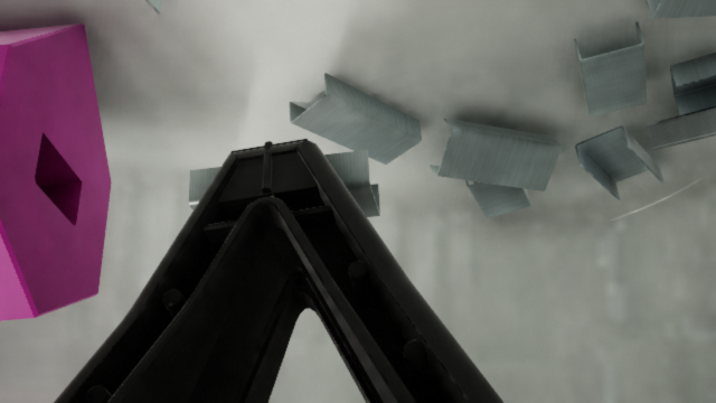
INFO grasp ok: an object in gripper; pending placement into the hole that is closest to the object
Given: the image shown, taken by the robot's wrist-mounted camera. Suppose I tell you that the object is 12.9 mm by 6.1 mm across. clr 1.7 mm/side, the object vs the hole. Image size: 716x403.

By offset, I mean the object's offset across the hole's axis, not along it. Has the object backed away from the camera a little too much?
No
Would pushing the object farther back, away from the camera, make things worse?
No
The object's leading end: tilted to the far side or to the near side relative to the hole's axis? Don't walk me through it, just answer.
Far side
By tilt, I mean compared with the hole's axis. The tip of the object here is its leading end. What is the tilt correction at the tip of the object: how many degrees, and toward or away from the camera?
5° toward the camera
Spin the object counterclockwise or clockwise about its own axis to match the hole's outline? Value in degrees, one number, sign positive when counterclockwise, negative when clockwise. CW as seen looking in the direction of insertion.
-5
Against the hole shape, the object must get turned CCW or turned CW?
CW
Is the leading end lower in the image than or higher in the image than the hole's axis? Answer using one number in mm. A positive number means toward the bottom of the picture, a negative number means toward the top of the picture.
6
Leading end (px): [203, 203]
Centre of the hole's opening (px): [59, 181]
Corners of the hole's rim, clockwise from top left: [42, 131], [82, 182], [75, 227], [34, 181]
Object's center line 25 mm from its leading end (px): [350, 187]
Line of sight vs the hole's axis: 66 degrees
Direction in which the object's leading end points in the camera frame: [-0.99, 0.11, 0.12]
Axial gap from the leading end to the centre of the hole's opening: 25 mm
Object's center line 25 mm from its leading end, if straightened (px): [352, 190]
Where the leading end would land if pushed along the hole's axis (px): [57, 216]
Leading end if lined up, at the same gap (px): [203, 168]
